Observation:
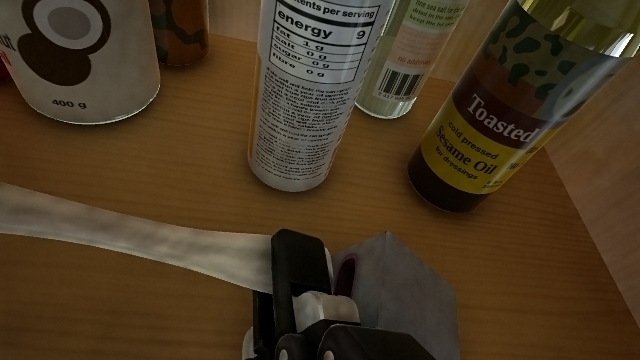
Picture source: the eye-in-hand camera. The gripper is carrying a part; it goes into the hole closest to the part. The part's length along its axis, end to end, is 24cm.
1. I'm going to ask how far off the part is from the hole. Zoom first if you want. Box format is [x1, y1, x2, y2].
[160, 100, 410, 350]
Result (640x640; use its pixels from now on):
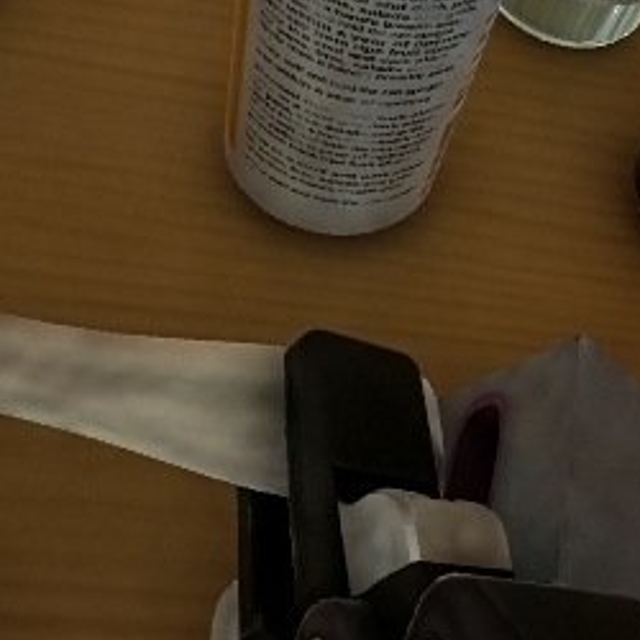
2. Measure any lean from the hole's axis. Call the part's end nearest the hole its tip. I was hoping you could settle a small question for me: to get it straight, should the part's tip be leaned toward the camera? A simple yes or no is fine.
Yes
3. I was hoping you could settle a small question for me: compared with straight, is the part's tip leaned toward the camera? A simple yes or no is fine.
No
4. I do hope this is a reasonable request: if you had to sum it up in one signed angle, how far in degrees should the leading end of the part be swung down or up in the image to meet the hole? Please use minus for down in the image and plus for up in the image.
-21°
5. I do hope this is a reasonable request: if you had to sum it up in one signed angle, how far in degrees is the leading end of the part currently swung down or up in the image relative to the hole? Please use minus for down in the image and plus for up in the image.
+21°
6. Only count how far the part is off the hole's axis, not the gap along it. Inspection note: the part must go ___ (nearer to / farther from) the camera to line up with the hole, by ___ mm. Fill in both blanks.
Nearer to, 5.4 mm
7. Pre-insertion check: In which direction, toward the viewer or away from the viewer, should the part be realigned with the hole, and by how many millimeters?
Toward the viewer, 5.4 mm
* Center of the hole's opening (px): (472, 468)
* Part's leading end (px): (429, 443)
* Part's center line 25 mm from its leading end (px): (295, 423)
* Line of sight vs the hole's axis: 56°
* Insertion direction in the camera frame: [0.71, 0.61, 0.36]
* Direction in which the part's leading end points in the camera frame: [0.78, 0.26, 0.56]
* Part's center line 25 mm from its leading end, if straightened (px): (311, 358)
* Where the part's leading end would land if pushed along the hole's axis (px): (453, 461)
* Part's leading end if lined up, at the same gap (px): (447, 449)
